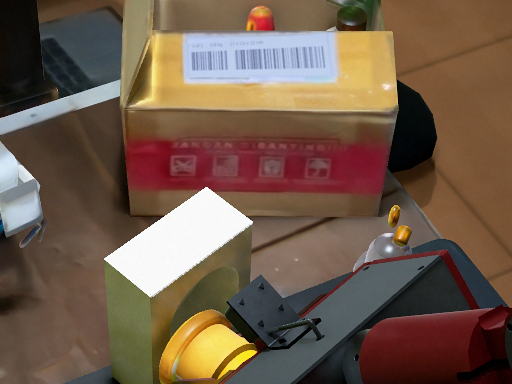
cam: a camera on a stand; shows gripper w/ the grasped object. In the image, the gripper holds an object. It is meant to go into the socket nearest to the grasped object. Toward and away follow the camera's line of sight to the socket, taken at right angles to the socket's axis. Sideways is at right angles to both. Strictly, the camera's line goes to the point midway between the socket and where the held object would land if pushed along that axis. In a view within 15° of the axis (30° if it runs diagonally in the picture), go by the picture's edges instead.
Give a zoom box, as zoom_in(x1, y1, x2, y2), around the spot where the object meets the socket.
zoom_in(80, 144, 320, 384)
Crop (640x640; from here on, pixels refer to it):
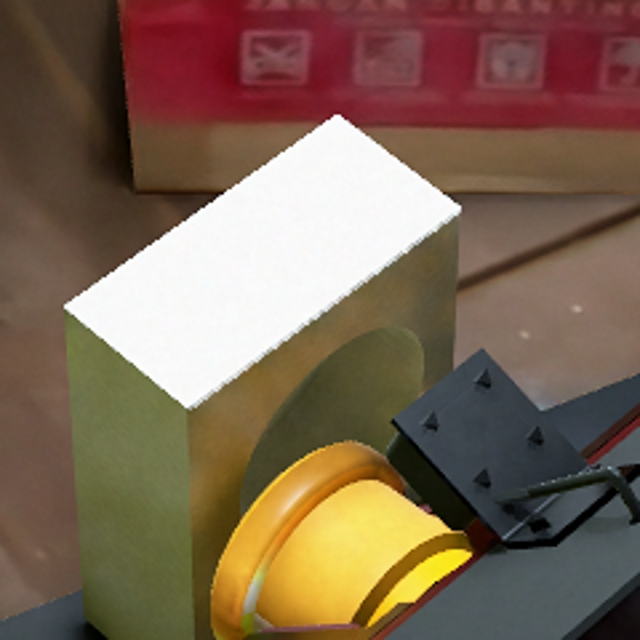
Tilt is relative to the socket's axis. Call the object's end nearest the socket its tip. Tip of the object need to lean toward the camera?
Yes
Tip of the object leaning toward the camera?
No
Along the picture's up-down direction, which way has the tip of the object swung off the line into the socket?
Downward
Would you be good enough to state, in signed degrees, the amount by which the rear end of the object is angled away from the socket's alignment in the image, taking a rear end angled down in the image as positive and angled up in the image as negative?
-3°
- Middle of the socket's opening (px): (333, 433)
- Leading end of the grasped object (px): (292, 543)
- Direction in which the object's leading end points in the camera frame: [-0.73, -0.47, 0.49]
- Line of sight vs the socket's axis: 63°
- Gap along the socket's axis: 9 mm
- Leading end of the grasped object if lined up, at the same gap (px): (360, 455)
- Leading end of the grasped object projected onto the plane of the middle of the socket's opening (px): (265, 521)
